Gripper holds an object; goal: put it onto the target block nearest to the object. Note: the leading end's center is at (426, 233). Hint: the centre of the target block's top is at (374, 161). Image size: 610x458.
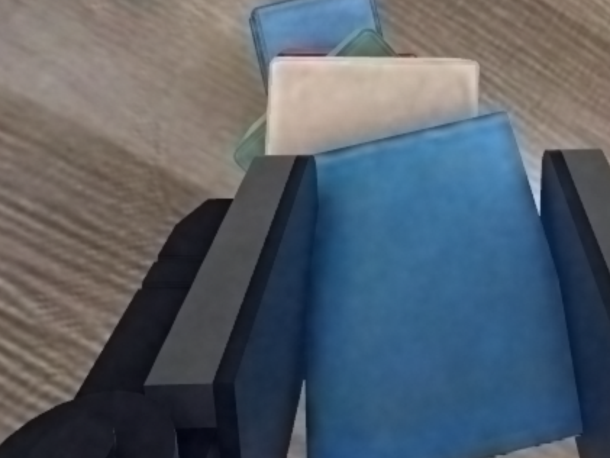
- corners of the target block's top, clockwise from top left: (267, 58), (480, 60), (477, 260), (259, 271)
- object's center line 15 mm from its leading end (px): (427, 271)
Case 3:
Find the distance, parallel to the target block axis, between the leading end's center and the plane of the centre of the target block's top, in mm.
Hard to tell from nearly end-on: about 1 to 12 mm. A look from the side would help.
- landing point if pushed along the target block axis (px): (422, 225)
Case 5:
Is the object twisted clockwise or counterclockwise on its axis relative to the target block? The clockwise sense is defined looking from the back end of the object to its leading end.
counterclockwise
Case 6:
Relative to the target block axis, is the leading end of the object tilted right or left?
right
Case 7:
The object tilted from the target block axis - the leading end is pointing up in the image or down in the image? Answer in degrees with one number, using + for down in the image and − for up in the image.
-0.4
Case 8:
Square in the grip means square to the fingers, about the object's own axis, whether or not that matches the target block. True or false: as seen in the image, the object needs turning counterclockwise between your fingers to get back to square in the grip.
False
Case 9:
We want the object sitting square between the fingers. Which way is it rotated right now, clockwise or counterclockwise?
Right now it's rotated counterclockwise, by 11.7°.
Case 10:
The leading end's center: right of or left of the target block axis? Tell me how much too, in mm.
right, 7.0 mm
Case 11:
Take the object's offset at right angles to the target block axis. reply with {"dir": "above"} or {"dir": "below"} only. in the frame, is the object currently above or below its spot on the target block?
{"dir": "below"}
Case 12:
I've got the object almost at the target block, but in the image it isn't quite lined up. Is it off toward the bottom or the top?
bottom
